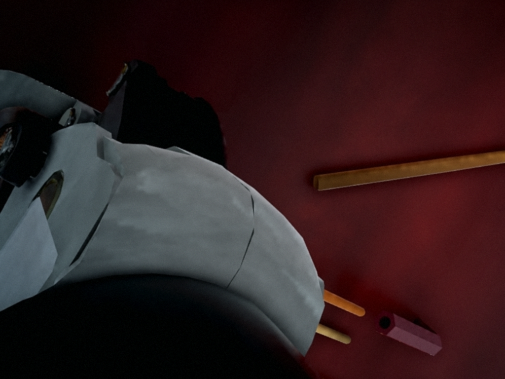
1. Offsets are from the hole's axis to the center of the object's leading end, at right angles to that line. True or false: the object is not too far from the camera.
False

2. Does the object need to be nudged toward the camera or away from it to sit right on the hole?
Toward it

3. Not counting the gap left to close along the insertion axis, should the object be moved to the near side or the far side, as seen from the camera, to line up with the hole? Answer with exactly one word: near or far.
near

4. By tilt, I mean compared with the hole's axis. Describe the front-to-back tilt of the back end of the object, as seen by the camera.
Leaning away from the camera

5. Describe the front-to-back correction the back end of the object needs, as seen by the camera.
Leaning toward the camera
